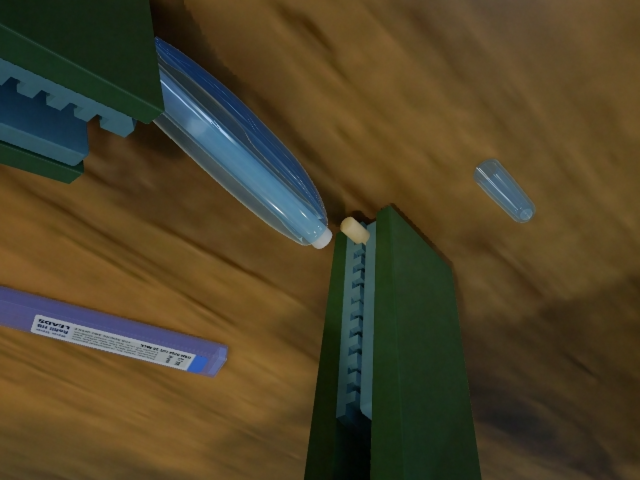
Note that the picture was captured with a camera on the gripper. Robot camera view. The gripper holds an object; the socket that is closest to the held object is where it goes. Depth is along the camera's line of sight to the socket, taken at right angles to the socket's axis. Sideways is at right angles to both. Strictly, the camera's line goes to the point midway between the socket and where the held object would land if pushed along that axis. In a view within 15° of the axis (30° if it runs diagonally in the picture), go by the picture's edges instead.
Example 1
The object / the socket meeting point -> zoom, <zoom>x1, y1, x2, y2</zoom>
<zoom>290, 160, 400, 270</zoom>
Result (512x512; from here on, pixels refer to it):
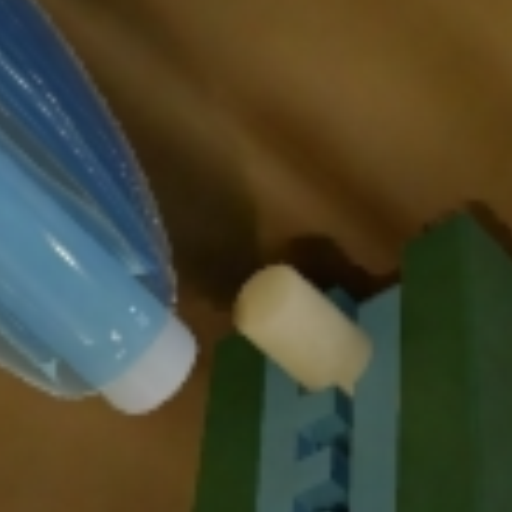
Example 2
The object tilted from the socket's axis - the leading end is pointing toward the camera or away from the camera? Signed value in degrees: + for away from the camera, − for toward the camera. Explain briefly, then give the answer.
Leading end at [261, 295]
10 mm back along its center line: [397, 413]
If it were straight, that would be at [400, 428]
The difference has a component of 11.0 px away from the camera
At about 12.31 px/mm, that's 11.0 / 12.31 = 0.9 mm
Its rear end leans asin(0.9 / 10) = 5° that way, so its leading end points toward the camera
=> -5
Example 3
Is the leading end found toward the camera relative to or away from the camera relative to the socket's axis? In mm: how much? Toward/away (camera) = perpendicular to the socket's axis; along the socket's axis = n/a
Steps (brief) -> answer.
Leading end at [261, 295], socket at [157, 372]
Gap along the axis ≈ 5.7 mm
Pushed straight in, it lands at [177, 215]
Its miss has a component of 92.7 px away from the camera
Scale that way ≈ 11.74 px/mm
Offset = 92.7 / 11.74 = 7.9 mm
=> 7.9 mm away
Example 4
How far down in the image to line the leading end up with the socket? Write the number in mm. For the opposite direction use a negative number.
5.3
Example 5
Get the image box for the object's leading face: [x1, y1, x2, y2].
[229, 261, 293, 330]
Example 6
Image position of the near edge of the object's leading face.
[279, 311]
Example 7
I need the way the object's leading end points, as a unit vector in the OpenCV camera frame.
[-0.64, -0.52, -0.57]
